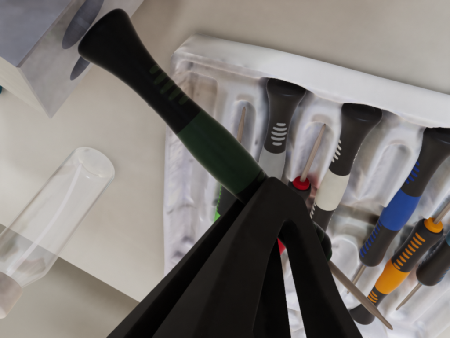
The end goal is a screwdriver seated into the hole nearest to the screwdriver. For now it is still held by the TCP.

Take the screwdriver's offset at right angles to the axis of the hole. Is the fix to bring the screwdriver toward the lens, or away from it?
Toward the lens, 5.7 mm.
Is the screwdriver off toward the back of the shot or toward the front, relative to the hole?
Toward the back
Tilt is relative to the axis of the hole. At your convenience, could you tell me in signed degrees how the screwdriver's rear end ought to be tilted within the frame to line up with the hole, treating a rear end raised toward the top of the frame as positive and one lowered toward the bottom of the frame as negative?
+9°
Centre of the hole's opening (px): (84, 19)
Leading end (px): (96, 27)
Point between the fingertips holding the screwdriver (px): (269, 196)
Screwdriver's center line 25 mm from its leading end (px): (159, 91)
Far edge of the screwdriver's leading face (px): (102, 31)
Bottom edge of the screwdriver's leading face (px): (75, 48)
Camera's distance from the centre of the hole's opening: 12.5 cm
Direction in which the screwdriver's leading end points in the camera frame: [-0.69, -0.70, -0.20]
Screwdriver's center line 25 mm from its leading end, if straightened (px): (168, 81)
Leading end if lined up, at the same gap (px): (91, 25)
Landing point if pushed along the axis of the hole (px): (89, 21)
